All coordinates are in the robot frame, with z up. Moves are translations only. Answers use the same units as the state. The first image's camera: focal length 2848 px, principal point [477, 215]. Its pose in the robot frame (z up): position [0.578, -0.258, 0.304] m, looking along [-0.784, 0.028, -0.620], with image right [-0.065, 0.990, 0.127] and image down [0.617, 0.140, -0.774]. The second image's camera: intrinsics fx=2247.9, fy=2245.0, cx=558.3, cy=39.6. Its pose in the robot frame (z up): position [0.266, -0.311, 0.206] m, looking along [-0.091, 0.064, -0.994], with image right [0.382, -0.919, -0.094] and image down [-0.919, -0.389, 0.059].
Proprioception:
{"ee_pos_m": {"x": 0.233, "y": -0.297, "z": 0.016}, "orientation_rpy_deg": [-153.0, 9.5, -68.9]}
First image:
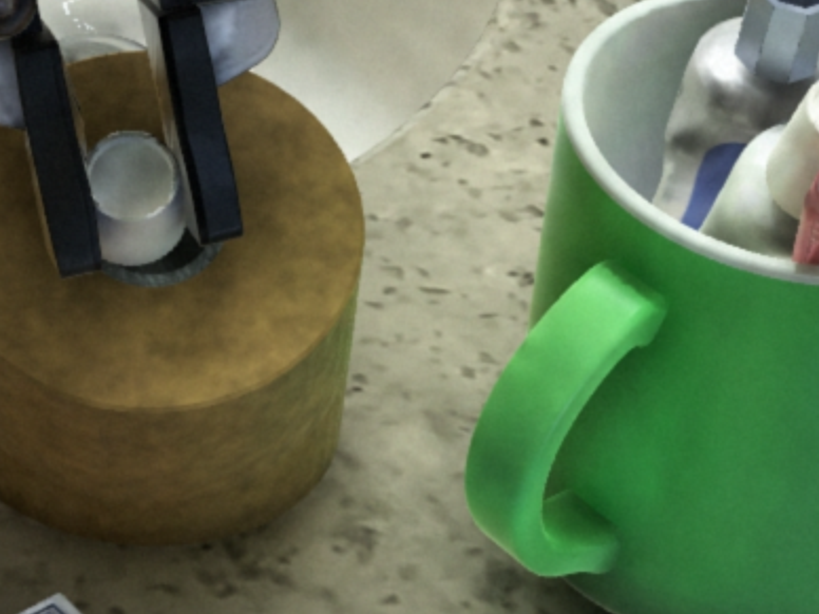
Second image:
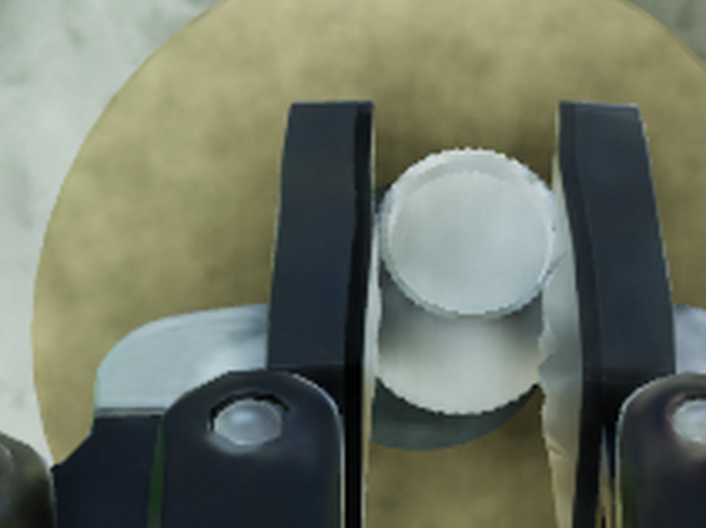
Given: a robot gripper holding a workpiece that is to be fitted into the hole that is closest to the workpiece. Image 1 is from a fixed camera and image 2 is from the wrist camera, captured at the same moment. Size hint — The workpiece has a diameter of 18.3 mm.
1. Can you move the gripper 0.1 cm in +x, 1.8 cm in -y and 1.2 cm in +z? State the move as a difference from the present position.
{"x": 0.001, "y": -0.018, "z": 0.012}
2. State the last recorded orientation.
[-153.0, 9.5, -68.9]
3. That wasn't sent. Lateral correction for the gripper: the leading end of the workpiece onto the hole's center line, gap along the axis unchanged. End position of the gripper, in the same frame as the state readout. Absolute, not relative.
{"x": 0.232, "y": -0.294, "z": 0.016}
